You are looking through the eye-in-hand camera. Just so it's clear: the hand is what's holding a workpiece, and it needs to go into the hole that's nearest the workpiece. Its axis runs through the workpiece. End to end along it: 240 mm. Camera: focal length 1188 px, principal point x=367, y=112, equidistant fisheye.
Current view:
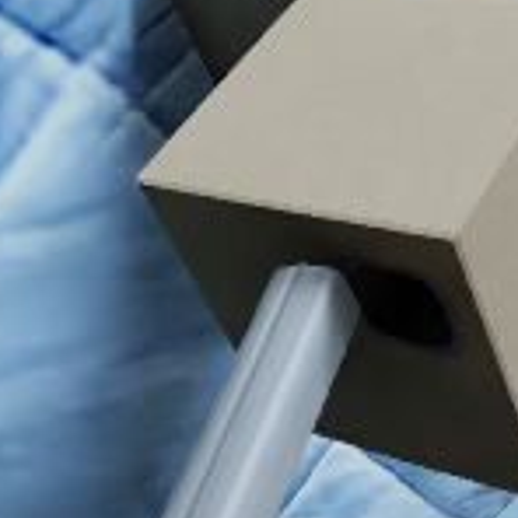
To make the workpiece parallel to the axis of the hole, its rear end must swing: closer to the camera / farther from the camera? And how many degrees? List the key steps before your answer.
If it were straight, the workpiece would be seen about 62° from end-on
It's seen about 57° from end-on
Its rear end leans 62 - 57 = 5° closer to the camera, so its leading end points farther from the camera
So: 5 deg farther
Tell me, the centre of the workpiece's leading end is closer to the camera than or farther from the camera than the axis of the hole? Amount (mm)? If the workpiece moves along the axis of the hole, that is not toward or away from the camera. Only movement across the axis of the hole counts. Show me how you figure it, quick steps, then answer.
Leading end at x=320, y=286, hole at x=399, y=307
Gap along the axis ≈ 1.5 mm
Pushed straight in, it lands at x=328, y=275
Its miss has a component of 13.4 px farther from the camera
Scale that way ≈ 5.57 px/mm
Offset = 13.4 / 5.57 = 2.4 mm
So: 2.4 mm farther
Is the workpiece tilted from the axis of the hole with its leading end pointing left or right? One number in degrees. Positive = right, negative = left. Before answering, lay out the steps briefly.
Leading end at x=320, y=286
20 mm back along its center line: x=237, y=477
If it were straight, that would be at x=194, y=461
The difference has a component of 44.8 px right
At about 12.49 px/mm, that's 44.8 / 12.49 = 3.6 mm
Its rear end leans asin(3.6 / 20) = 10° that way, so its leading end points left
So: -10
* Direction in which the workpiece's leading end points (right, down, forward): [0.31, -0.68, 0.67]
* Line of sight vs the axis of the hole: 60 deg
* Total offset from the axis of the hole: 7.1 mm
